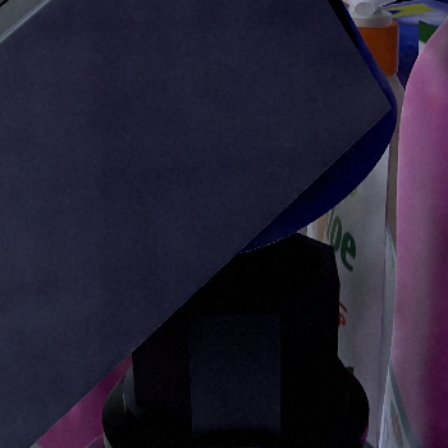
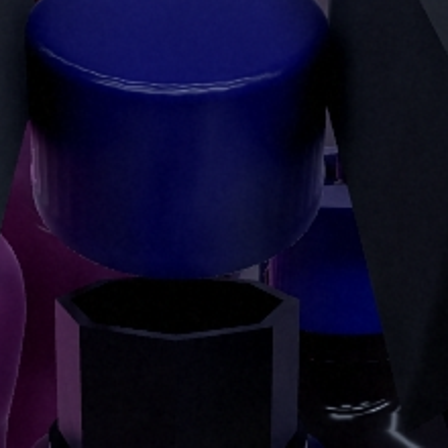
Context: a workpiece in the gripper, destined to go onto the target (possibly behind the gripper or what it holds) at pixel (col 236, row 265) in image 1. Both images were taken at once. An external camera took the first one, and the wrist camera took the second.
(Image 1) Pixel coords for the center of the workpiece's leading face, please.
(270, 157)

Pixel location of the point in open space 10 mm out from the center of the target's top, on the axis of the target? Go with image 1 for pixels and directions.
(235, 176)

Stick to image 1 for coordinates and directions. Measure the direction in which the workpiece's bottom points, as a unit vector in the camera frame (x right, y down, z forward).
[0.40, 0.67, 0.63]

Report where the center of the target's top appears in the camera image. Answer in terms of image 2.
(177, 301)

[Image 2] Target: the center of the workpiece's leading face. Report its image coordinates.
(178, 181)

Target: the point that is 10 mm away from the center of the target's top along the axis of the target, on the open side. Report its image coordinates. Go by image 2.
(177, 202)

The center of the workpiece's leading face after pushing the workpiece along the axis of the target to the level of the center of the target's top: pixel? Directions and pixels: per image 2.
(178, 291)

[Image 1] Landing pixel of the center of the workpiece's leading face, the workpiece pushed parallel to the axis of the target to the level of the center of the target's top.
(270, 258)

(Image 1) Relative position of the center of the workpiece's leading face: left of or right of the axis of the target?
Right

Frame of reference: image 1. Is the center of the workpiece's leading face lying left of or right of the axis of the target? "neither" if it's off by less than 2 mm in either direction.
Right

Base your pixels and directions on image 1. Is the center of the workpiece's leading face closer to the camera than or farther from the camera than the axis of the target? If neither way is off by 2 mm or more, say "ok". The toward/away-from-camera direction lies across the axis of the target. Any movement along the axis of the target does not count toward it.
ok

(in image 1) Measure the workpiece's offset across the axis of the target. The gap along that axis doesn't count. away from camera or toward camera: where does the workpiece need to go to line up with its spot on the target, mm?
toward camera, 1.5 mm

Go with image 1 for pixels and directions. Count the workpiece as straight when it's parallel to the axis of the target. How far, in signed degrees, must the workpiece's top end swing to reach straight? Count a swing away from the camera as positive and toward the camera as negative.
+13.1°

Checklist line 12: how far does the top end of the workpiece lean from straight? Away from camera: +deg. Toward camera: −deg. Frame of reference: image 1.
-13.1°

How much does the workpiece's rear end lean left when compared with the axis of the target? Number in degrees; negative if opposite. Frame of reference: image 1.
27.9

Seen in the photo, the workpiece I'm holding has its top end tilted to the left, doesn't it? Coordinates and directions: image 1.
Yes
